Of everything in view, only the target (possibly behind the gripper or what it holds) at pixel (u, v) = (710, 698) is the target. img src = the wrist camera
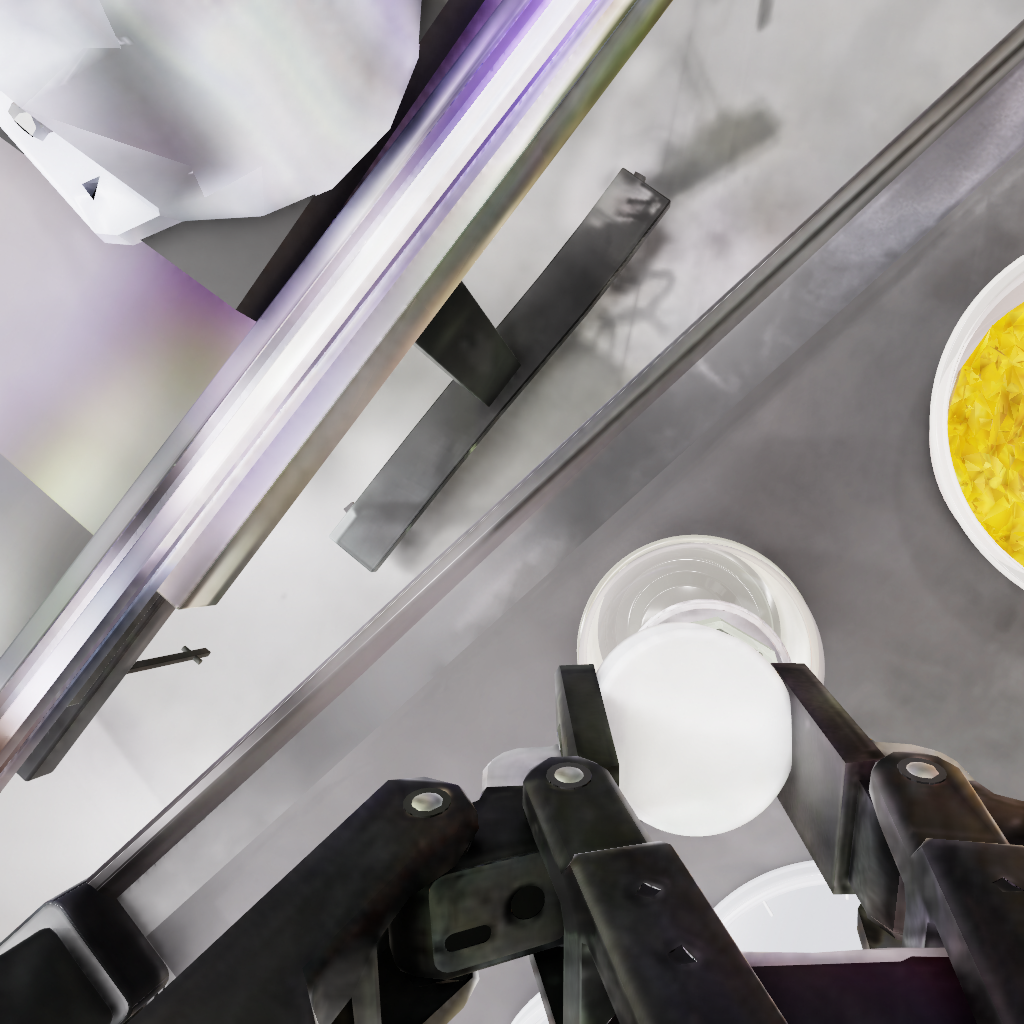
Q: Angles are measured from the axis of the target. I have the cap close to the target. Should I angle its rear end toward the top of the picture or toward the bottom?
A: Bottom
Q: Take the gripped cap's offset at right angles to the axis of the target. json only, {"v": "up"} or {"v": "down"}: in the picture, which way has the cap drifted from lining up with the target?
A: {"v": "down"}
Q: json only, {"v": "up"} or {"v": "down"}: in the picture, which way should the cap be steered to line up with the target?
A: {"v": "up"}
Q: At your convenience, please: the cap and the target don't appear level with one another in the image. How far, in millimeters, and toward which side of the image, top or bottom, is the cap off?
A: Toward the bottom, 2.6 mm
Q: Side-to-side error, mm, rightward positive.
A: -5.7 mm
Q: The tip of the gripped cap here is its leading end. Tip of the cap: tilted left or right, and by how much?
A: Left by 8°
